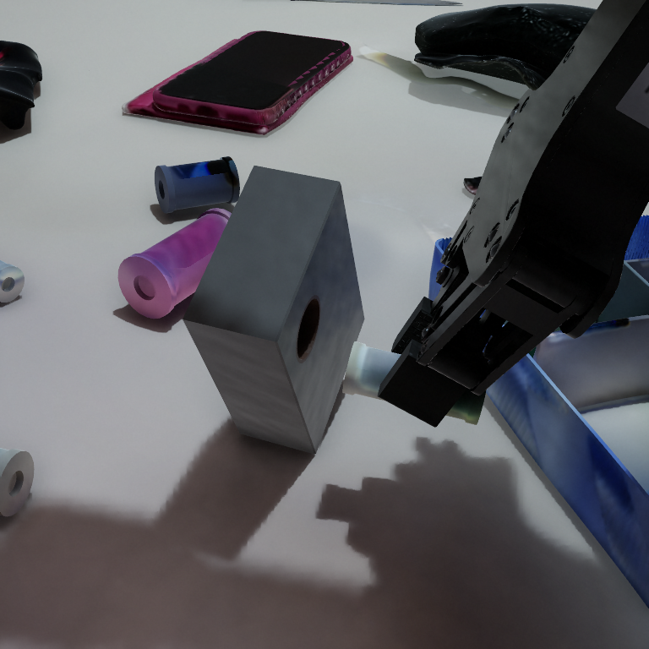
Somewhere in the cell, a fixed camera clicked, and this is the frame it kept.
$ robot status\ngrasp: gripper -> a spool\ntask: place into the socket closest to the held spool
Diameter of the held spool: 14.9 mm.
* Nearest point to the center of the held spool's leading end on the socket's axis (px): [348, 338]
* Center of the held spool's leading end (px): [348, 367]
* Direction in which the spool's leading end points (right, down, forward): [-0.97, -0.23, 0.10]
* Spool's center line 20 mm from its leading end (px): [417, 383]
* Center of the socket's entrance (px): [308, 329]
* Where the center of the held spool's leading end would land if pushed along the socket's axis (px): [310, 357]
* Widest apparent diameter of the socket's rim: 63 px
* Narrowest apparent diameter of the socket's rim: 18 px
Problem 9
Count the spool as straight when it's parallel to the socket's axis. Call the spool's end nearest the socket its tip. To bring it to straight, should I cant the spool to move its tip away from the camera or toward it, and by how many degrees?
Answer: Tip away from the camera, 10°
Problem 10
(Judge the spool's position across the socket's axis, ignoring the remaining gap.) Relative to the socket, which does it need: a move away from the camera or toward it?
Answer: toward
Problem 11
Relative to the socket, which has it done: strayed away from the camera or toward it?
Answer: away
